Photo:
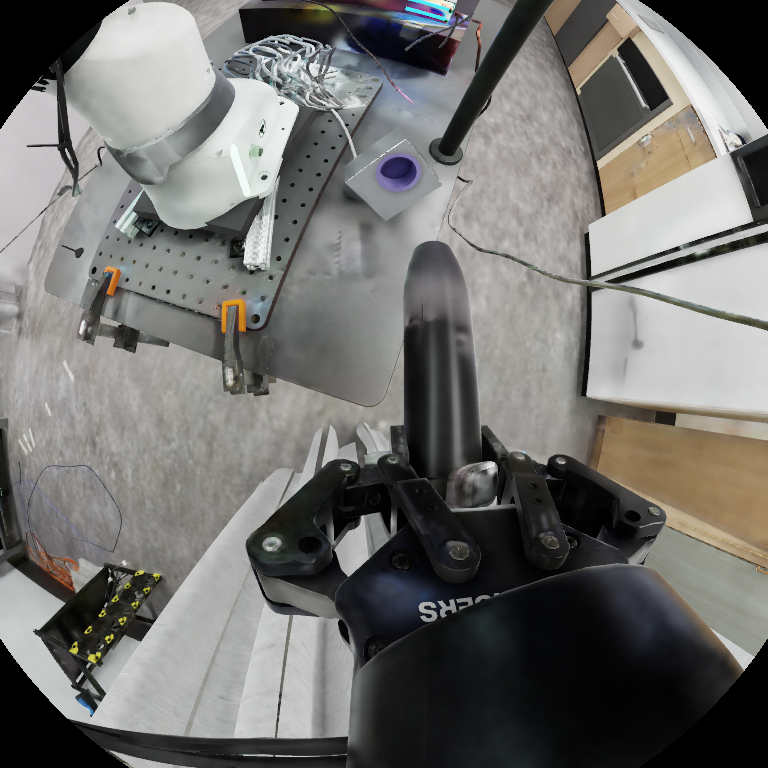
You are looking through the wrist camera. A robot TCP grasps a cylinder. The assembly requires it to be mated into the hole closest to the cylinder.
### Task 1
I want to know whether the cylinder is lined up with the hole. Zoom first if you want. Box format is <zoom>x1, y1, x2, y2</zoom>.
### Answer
<zoom>230, 80, 670, 520</zoom>
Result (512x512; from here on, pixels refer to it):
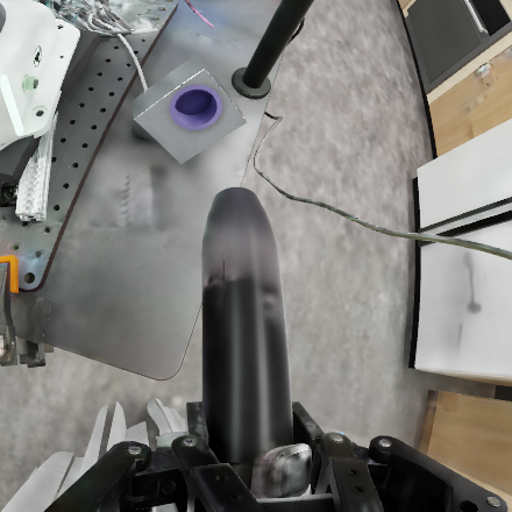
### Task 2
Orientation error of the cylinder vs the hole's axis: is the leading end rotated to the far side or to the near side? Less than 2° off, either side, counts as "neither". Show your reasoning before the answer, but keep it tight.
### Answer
Leading end at x=235, y=200
50 mm back along its center line: x=241, y=277
If it were straight, that would be at x=257, y=266
The difference has a component of 8.4 px to the far side
At about 1.27 px/mm, that's 8.4 / 1.27 = 6.6 mm
Its tail end leans asin(6.6 / 50) = 8° that way, so its leading end points to the near side
Answer: Near side
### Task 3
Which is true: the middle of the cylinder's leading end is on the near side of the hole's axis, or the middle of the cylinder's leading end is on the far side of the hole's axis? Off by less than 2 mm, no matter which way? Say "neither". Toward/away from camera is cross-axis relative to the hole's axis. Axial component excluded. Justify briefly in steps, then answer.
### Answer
Leading end at x=235, y=200, hole at x=196, y=107
Gap along the axis ≈ 152.5 mm
Pushed straight in, it lands at x=195, y=95
Its miss has a component of 12.0 px to the near side
Scale that way ≈ 0.99 px/mm
Offset = 12.0 / 0.99 = 12.1 mm
Answer: Near side
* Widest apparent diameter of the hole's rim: 43 px
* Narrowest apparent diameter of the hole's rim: 36 px
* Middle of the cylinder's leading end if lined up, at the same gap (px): x=233, y=216
